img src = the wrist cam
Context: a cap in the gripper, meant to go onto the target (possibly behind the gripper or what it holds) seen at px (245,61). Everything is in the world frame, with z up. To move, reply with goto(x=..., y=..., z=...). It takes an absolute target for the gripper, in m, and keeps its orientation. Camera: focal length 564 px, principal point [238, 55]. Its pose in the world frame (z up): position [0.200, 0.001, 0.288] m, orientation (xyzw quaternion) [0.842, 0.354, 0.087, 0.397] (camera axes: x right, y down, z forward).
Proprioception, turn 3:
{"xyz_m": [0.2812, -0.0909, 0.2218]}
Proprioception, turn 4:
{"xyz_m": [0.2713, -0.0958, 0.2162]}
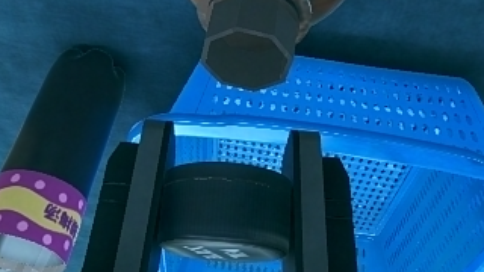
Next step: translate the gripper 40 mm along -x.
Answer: goto(x=0.2313, y=-0.0958, z=0.2162)

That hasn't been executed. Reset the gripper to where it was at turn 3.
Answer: goto(x=0.2812, y=-0.0909, z=0.2218)

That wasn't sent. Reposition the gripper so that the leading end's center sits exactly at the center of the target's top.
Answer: goto(x=0.2652, y=-0.0886, z=0.1866)
